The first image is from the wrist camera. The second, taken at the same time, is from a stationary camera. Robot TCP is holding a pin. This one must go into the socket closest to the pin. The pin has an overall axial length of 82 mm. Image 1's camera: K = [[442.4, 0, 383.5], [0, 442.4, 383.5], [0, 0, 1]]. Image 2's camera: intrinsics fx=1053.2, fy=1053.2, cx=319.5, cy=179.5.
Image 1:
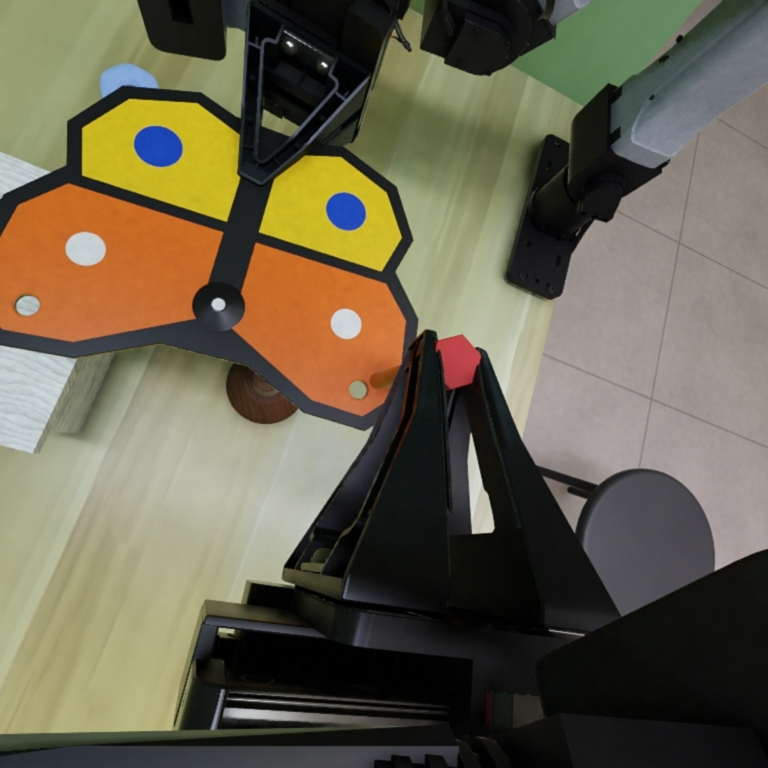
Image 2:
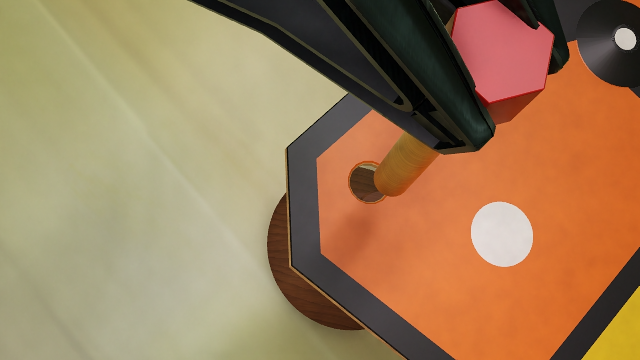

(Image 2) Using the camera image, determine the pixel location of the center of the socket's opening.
[369, 182]
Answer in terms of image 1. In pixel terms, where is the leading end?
[376, 381]
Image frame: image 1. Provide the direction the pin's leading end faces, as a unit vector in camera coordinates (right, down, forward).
[-0.30, 0.06, 0.95]
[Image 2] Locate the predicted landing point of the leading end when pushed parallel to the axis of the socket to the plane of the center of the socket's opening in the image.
[366, 200]
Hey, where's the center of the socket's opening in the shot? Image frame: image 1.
[358, 389]
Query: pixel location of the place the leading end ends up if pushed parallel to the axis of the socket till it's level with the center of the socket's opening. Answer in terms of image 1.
[366, 386]
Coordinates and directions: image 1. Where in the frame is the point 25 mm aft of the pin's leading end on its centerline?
[394, 376]
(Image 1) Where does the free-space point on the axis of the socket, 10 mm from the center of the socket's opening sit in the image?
[362, 387]
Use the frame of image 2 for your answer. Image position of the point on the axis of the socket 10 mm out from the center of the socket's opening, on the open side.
[380, 172]
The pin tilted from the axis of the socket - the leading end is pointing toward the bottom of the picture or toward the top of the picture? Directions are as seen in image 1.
Up
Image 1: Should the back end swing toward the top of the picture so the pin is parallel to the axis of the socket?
Yes
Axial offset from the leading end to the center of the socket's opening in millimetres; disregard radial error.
20.8 mm
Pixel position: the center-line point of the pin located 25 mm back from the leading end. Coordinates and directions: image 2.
[415, 150]
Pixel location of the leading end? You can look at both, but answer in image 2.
[390, 180]
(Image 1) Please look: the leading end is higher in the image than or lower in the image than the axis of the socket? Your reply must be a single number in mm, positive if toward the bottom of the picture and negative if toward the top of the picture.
-1.6
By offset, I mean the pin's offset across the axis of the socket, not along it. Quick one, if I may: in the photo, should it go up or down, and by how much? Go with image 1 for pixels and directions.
Down, 1.6 mm
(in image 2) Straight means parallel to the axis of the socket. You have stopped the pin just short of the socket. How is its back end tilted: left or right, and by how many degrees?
Left, 4.6°
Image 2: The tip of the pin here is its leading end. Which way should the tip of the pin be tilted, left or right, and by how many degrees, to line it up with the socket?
Left, 4.6 degrees
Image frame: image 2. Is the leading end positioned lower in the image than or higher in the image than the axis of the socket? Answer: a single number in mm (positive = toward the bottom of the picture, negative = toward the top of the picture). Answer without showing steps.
+4.6
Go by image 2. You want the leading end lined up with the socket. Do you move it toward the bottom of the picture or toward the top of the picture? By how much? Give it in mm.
Up, 4.6 mm
